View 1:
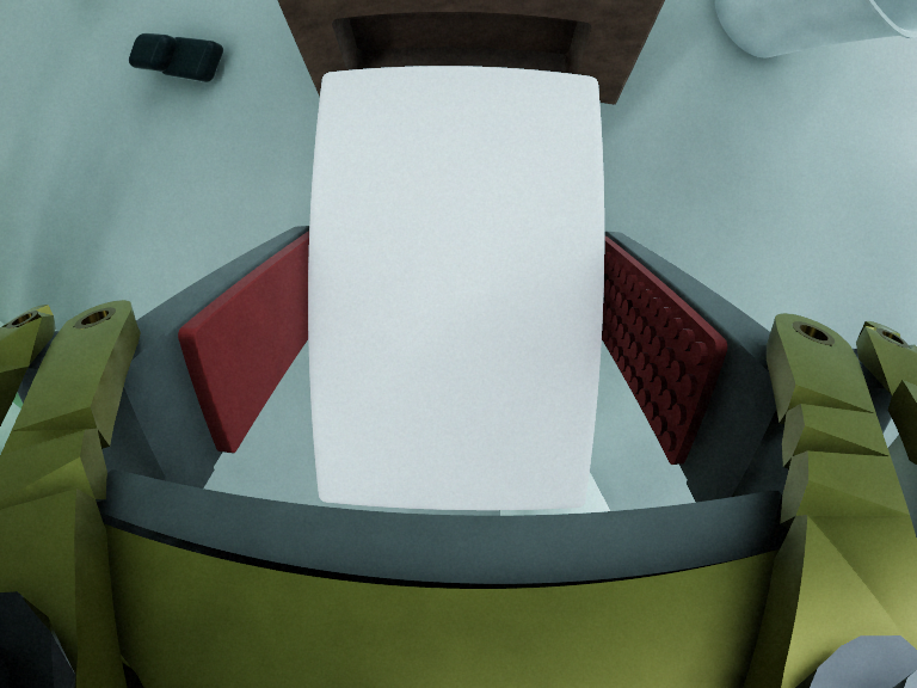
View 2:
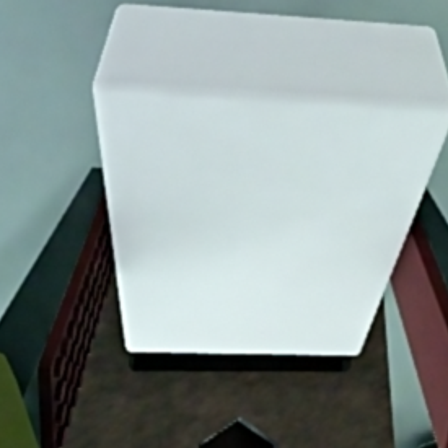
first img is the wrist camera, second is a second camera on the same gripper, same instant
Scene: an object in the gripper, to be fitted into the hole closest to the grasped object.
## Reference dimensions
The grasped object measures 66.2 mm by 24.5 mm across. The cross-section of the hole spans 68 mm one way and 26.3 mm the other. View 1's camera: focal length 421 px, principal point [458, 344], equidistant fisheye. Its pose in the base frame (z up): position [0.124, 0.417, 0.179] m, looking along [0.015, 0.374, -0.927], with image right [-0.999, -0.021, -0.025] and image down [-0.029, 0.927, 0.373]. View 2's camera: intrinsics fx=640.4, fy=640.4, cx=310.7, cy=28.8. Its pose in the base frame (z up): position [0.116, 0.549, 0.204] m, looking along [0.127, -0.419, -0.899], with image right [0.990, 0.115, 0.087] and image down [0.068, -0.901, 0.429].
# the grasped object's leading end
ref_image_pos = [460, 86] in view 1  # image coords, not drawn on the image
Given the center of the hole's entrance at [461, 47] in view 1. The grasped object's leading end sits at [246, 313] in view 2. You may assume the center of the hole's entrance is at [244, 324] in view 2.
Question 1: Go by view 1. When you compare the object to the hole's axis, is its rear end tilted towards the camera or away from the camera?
Away

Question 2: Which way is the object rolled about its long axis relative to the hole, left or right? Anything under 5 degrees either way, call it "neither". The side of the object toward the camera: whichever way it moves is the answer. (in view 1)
neither

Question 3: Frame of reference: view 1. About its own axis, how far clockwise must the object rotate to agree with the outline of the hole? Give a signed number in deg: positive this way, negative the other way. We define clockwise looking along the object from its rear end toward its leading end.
-1
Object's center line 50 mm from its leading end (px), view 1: [456, 276]
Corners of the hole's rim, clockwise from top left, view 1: [330, 19], [593, 23], [573, 85], [350, 81]
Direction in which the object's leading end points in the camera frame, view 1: [0.02, -0.99, -0.12]
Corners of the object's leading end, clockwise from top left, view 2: [140, 271], [352, 277], [360, 357], [125, 353]
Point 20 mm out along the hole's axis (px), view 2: [248, 311]
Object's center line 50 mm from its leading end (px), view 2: [259, 216]
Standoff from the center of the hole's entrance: 16 mm
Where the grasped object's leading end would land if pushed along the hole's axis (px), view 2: [243, 323]
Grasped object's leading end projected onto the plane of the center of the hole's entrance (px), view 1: [461, 48]
